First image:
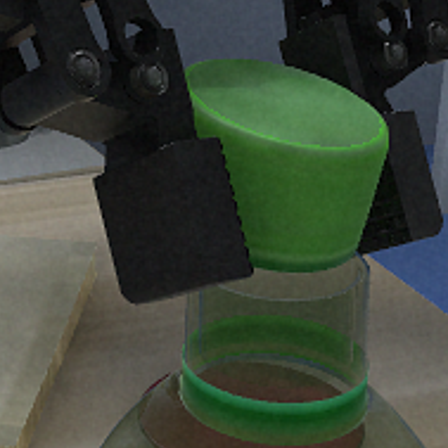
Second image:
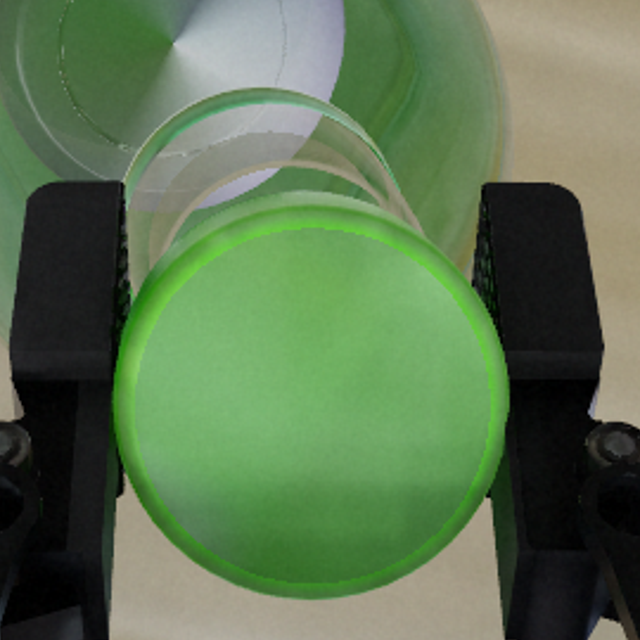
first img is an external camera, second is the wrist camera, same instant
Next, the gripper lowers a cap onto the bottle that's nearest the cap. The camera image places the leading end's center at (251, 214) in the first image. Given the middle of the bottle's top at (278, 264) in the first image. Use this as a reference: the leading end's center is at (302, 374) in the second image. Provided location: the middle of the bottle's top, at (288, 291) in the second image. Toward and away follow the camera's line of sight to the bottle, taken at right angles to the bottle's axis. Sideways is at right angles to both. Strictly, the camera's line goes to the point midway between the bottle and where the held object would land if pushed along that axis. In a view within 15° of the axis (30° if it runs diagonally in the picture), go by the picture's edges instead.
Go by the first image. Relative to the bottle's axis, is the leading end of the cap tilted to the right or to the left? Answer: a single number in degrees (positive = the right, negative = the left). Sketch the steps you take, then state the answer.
Leading end at (251, 214)
10 mm back along its center line: (270, 152)
If it were straight, that would be at (255, 147)
The difference has a component of 15.9 px to the right
At about 7.45 px/mm, that's 15.9 / 7.45 = 2.1 mm
Its tail end leans asin(2.1 / 10) = 12° that way, so its leading end points to the left
Answer: -12
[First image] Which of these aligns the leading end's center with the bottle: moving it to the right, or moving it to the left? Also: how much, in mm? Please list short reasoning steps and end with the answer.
Leading end at (251, 214), bottle at (278, 264)
Gap along the axis ≈ 5.7 mm
Pushed straight on, it lands at (248, 251)
Its miss has a component of 30.6 px to the left
Scale that way ≈ 7.27 px/mm
Offset = 30.6 / 7.27 = 4.2 mm
Answer: 4.2 mm right
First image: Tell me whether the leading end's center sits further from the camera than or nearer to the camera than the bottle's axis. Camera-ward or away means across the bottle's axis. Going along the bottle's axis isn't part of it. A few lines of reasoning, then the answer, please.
The first image: leading end at (251, 214), bottle at (278, 264)
The second image: leading end at (302, 374), bottle at (288, 291)
Let g be the gap along the axis, d the offset away from the first image's camera, and s the offset to the right in the first image
s ≈ -4.2 mm
In the first image it looks 6.6 mm out along the axis: 0.91 g + 0.41 d + 0.01 s = 6.6
In the second image it looks -1.5 mm across the axis (right is positive): -0.92 d - 0.4 s = -1.5
Solving: g = 5.7 mm, d = 3.5 mm
Answer: further
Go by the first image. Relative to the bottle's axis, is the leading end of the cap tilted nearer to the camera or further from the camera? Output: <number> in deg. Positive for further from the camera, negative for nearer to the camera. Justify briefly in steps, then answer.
If it were straight, the cap would be seen about 68° from end-on
It's seen about 64° from end-on
Its tail end leans 68 - 64 = 4° nearer to the camera, so its leading end points further from the camera
Answer: 4
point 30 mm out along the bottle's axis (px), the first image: (293, 54)
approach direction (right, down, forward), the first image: [0.01, 0.92, 0.38]
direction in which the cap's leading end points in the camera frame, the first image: [-0.18, 0.86, 0.48]
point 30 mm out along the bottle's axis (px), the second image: (336, 410)
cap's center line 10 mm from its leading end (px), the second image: (304, 389)
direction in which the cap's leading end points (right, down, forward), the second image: [-0.01, 0.01, 1.00]
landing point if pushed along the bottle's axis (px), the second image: (294, 353)
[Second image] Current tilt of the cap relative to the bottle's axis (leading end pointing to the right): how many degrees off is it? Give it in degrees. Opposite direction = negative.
1
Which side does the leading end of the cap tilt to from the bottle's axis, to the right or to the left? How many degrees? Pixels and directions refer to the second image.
1 degree right
